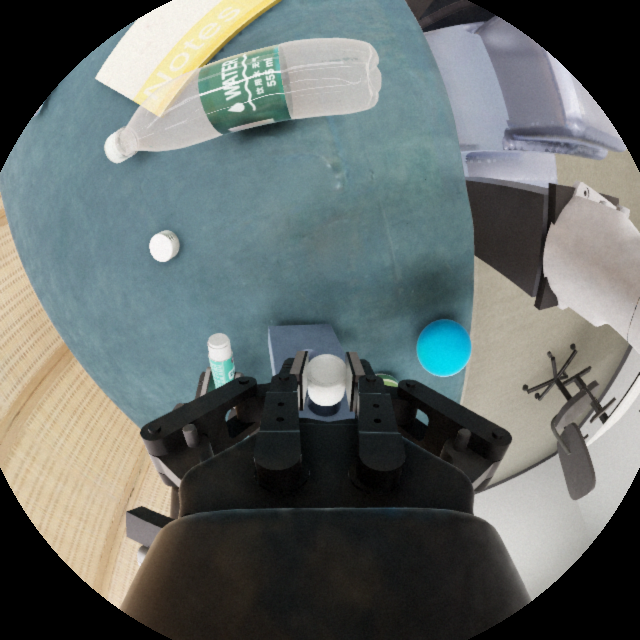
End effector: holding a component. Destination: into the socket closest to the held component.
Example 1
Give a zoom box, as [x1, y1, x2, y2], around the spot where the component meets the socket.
[270, 360, 370, 460]
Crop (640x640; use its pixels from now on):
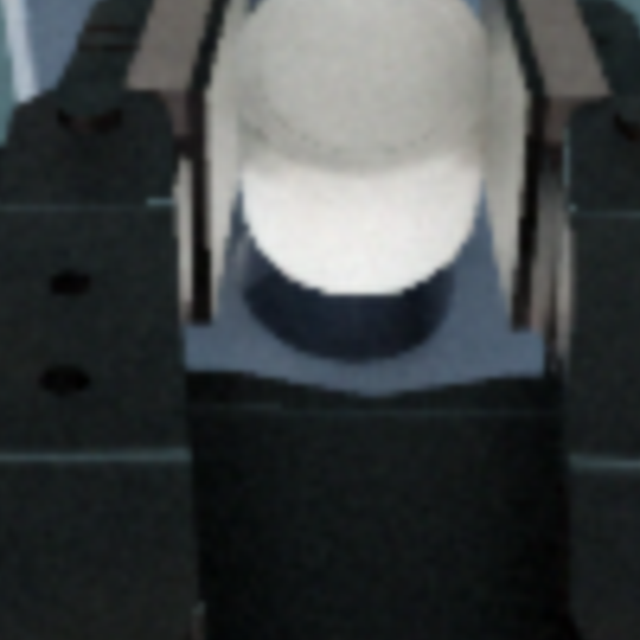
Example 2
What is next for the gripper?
Swing the component's back end 5.6° right and 12.3° away from the camera, pivoting on its leading end. Shift the component 3 mm away from the camera. Then slide it straight in.
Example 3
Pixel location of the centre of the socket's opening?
(345, 272)
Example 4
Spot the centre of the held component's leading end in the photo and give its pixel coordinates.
(360, 192)
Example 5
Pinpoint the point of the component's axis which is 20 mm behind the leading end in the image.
(362, 90)
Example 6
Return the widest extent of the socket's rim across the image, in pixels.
221 px
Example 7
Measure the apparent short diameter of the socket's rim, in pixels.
170 px
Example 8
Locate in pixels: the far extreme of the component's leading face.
(379, 96)
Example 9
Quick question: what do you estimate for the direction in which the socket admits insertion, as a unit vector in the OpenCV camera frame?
[-0.13, 0.83, 0.54]
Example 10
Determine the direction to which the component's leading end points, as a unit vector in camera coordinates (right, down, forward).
[0.01, 0.72, 0.69]
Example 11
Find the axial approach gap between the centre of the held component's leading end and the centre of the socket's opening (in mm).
19 mm
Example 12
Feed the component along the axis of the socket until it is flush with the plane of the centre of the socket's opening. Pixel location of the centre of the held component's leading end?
(336, 293)
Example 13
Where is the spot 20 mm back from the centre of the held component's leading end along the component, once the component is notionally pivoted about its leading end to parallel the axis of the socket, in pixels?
(389, 61)
